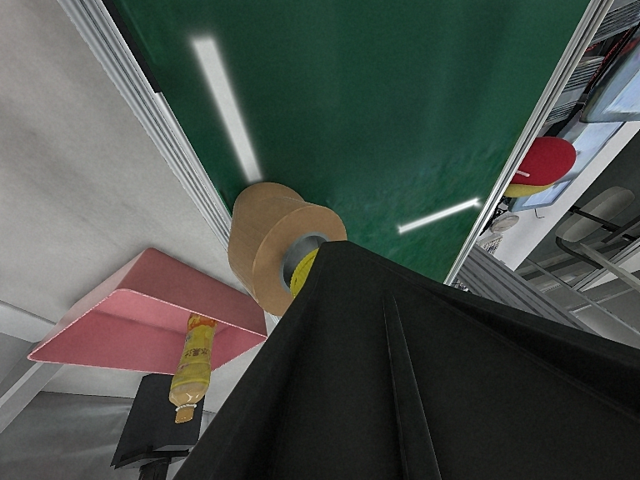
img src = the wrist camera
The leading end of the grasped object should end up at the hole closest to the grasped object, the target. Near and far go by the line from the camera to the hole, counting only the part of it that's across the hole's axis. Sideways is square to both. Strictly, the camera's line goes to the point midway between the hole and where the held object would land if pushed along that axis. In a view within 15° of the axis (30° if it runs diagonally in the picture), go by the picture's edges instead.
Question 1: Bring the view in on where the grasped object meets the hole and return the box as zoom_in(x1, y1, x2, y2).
zoom_in(240, 200, 390, 350)
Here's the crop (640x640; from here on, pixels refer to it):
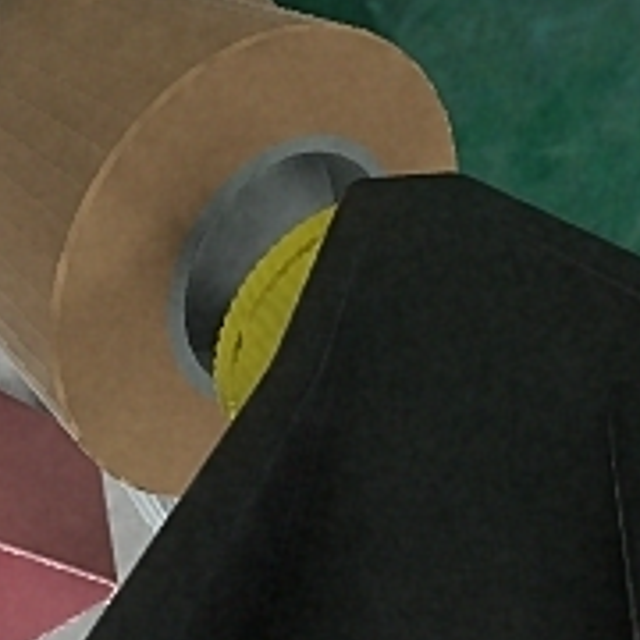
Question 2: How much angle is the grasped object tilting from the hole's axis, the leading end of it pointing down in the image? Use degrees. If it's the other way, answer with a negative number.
-7
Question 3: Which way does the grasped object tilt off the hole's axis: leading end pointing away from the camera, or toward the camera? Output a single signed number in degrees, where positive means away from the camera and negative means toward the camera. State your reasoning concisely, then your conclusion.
If it were straight, the grasped object would be seen about 52° from end-on
It's seen about 49° from end-on
Its tail end leans 52 - 49 = 3° toward the camera, so its leading end points away from the camera
Answer: +3
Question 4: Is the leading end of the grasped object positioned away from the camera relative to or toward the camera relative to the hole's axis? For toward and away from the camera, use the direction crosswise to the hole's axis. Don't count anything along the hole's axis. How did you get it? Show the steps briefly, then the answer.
Leading end at (343, 325), hole at (295, 273)
Gap along the axis ≈ 17.6 mm
Pushed straight in, it lands at (249, 265)
Its miss has a component of 43.1 px toward the camera
Scale that way ≈ 5.41 px/mm
Offset = 43.1 / 5.41 = 8.0 mm
Answer: Toward
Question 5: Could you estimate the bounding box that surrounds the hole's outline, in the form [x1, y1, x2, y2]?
[184, 151, 386, 390]
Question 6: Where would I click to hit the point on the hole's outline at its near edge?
(213, 220)
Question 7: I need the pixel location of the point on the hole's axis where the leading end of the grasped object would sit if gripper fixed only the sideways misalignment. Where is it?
(388, 331)
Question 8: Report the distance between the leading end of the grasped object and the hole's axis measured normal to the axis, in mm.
8.3 mm
